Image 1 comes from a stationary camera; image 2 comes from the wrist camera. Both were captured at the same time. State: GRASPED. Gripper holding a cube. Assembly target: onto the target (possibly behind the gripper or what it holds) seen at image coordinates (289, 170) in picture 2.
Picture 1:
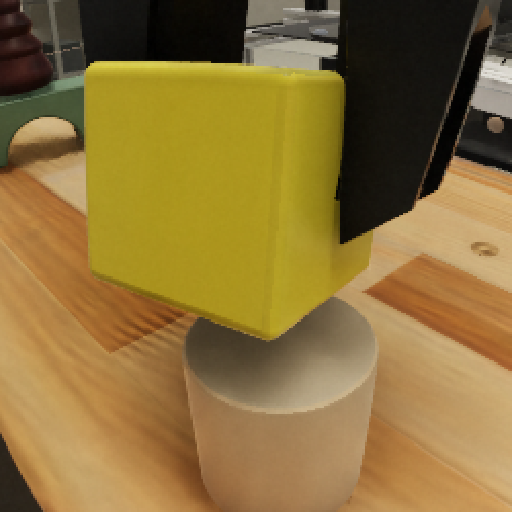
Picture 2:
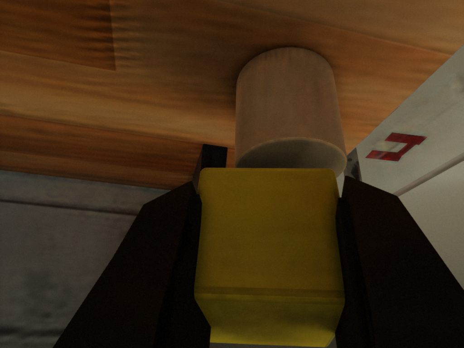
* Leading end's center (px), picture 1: (235, 274)
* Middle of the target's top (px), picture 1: (280, 338)
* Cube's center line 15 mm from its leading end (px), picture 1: (241, 169)
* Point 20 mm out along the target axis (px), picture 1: (278, 214)
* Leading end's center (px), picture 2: (264, 205)
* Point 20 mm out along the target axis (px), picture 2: (294, 245)
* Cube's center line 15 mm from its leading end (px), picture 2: (265, 260)
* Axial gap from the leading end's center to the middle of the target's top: 9.4 mm
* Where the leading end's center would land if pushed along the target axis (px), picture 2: (264, 171)
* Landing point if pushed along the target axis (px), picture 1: (239, 327)

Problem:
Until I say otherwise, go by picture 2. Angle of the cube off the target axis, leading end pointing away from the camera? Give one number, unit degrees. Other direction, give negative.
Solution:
12

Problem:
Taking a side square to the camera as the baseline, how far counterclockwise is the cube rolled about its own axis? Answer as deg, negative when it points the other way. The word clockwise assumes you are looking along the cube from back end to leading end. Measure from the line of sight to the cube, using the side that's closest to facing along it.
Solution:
-2

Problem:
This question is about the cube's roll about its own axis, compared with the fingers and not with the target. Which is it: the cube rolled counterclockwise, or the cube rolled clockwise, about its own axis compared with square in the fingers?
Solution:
Clockwise

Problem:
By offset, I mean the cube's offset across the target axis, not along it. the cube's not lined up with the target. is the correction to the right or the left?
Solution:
to the right

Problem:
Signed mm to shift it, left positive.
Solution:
-6.6 mm
